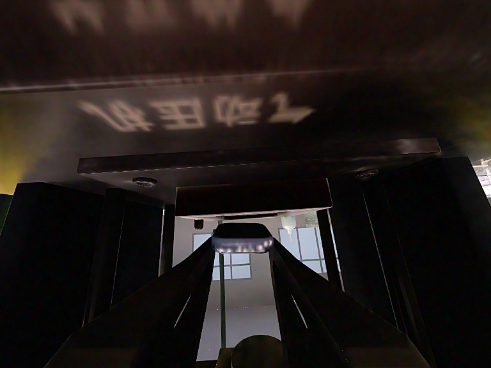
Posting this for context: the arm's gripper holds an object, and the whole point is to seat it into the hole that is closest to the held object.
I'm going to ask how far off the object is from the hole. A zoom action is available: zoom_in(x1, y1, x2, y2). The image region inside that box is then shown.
zoom_in(140, 130, 340, 330)
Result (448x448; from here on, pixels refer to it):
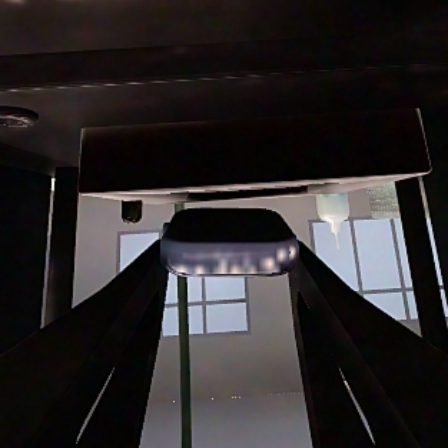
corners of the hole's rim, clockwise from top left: (159, 193), (347, 181), (308, 194), (188, 201)
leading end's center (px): (228, 221)
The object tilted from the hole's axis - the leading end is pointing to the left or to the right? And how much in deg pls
4.4 deg right
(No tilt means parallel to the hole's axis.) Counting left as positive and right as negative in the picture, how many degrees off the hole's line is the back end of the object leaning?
4.4°
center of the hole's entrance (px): (250, 193)
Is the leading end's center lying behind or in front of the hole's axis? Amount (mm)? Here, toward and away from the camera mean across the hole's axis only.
Unclear from this view: probably between 15 mm in front and 13 mm behind. A closer look or another angle would help.
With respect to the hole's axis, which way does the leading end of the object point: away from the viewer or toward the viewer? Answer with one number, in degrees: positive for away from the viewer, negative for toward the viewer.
-13.3
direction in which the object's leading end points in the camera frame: [0.02, -1.00, 0.03]
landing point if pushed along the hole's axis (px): (227, 195)
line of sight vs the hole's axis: 86.6 deg
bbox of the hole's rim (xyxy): [159, 181, 347, 201]
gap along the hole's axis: 8 mm
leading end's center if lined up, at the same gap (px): (252, 219)
